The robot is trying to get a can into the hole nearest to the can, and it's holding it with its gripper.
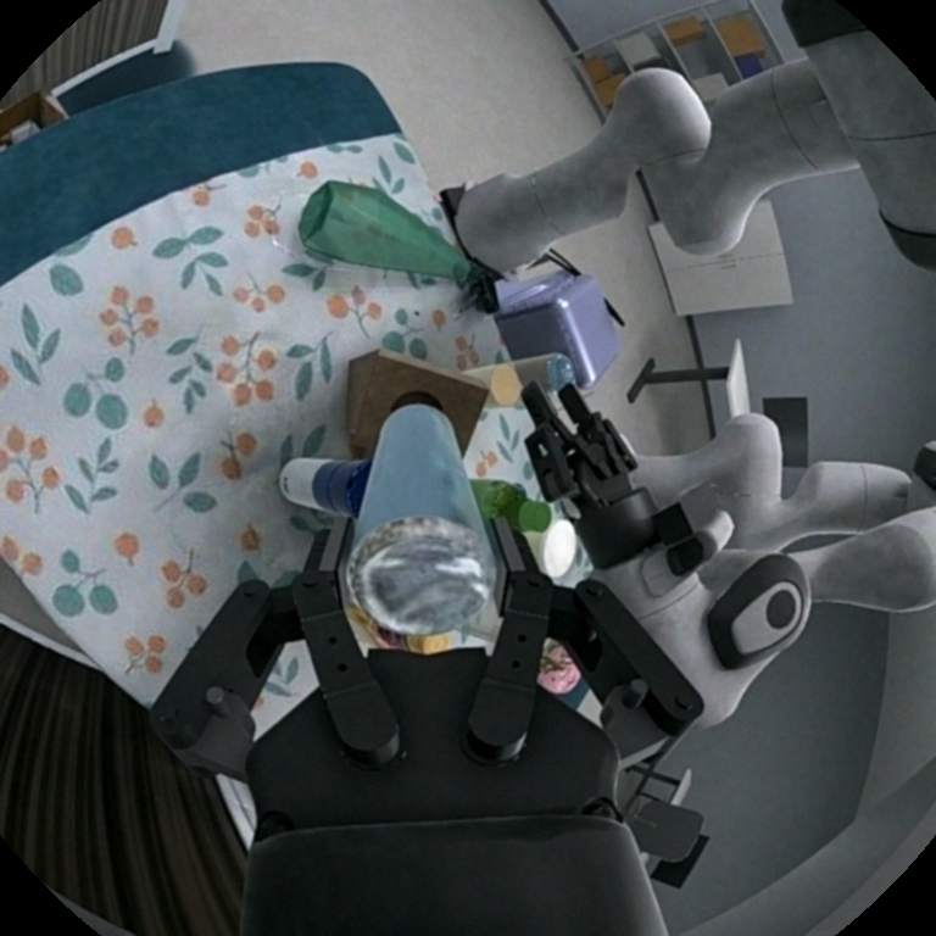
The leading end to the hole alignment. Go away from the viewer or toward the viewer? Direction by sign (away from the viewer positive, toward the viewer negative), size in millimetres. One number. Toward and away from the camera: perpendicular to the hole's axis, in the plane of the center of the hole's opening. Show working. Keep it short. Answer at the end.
Leading end at [417, 440], hole at [416, 417]
Gap along the axis ≈ 117.7 mm
Pushed straight in, it lands at [415, 396]
Its miss has a component of 20.6 px toward the viewer
Scale that way ≈ 1.01 px/mm
Offset = 20.6 / 1.01 = 20.4 mm
Answer: 20.4
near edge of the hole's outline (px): [415, 390]
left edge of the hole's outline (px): [389, 418]
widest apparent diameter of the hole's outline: 55 px
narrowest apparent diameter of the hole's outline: 52 px
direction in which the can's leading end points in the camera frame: [-0.12, -0.41, 0.90]
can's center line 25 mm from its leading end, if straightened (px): [417, 454]
